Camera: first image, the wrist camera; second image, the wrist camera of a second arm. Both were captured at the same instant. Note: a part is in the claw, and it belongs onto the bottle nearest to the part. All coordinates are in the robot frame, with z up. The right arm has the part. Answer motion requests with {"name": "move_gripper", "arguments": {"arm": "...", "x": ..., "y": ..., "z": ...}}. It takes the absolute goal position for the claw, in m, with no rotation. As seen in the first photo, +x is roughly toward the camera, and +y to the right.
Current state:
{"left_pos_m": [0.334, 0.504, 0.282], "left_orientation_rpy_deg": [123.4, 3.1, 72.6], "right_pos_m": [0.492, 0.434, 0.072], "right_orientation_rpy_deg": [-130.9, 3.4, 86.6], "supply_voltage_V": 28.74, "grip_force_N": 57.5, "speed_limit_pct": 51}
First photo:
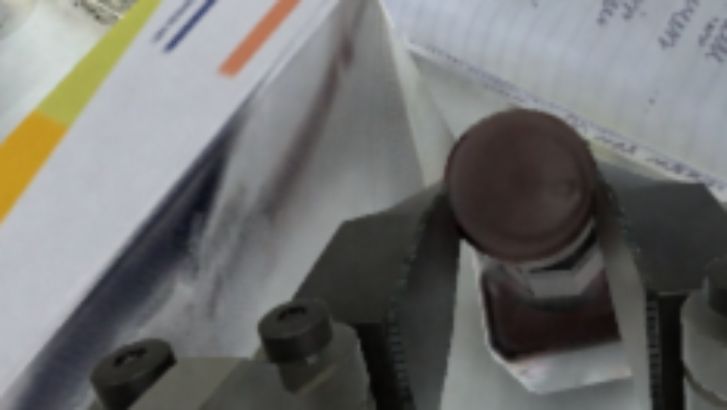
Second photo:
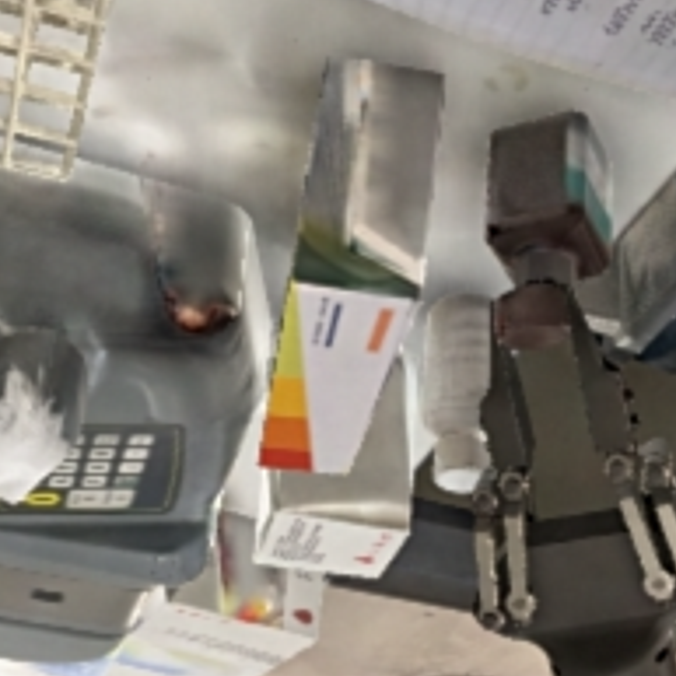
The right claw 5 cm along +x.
{"name": "move_gripper", "arguments": {"arm": "right", "x": 0.542, "y": 0.434, "z": 0.072}}
